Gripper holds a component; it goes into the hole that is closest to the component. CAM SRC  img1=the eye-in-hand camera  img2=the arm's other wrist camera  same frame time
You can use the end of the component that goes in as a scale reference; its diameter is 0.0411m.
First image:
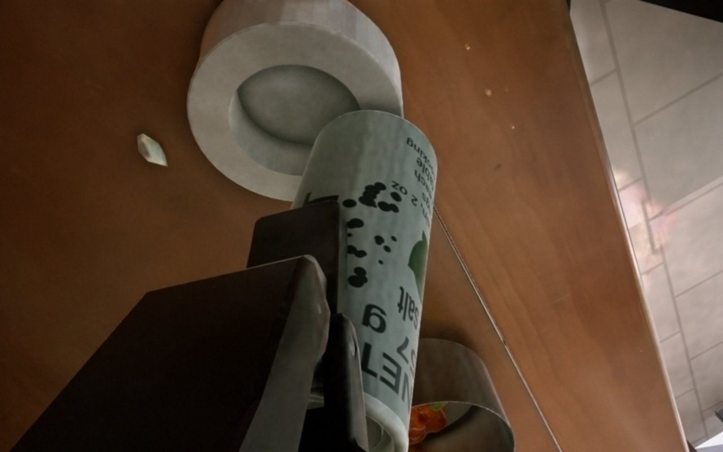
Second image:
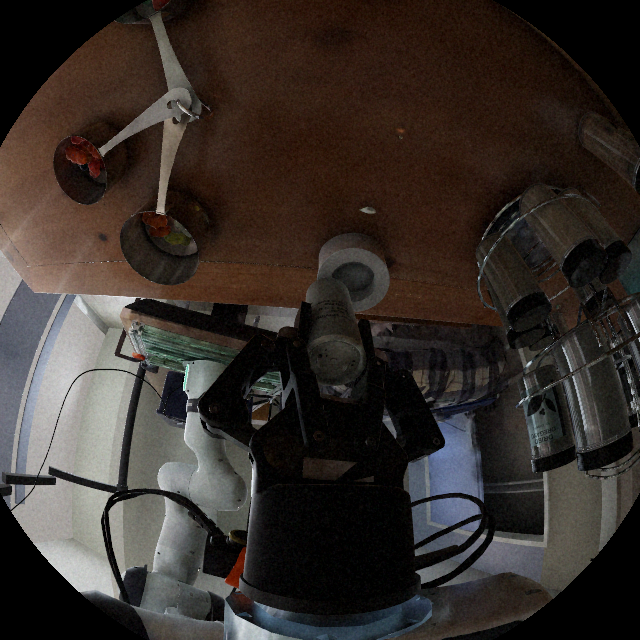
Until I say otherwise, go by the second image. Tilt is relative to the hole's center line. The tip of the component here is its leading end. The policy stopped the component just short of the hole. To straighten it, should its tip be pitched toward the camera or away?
Its tip should be pitched toward the camera.
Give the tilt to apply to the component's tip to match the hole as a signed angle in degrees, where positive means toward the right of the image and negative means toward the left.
+6.3°
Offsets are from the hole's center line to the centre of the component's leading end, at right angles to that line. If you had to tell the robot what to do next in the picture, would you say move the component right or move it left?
I'd say move it right.
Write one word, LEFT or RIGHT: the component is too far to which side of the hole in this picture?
LEFT
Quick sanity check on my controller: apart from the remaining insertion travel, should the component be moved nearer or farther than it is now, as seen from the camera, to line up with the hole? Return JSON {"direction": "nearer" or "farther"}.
{"direction": "nearer"}
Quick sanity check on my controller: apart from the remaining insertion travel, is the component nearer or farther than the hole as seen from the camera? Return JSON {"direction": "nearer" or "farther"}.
{"direction": "farther"}
